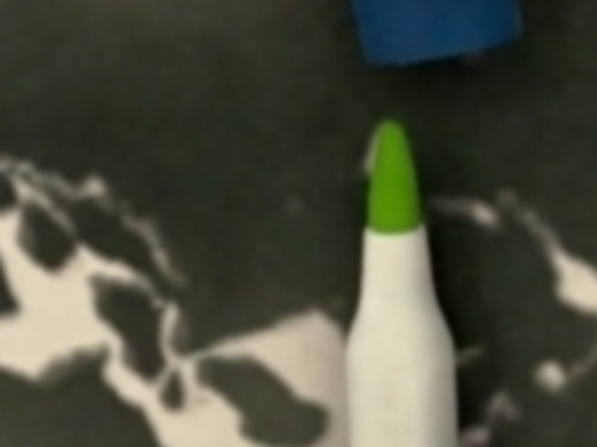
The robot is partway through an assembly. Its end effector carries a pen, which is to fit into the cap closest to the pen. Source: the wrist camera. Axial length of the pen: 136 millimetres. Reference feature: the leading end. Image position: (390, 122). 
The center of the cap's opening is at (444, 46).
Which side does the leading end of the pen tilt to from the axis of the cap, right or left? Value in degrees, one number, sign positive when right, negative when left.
9.6

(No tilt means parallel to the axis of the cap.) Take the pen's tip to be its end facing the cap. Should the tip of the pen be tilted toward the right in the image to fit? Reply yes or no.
no
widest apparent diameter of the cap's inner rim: 136 px
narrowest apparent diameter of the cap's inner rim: 17 px
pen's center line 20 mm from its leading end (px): (401, 385)

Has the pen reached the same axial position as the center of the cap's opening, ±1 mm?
no
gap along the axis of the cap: 4.5 mm
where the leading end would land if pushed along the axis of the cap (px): (377, 60)
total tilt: 9.6°
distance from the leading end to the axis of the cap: 4.7 mm
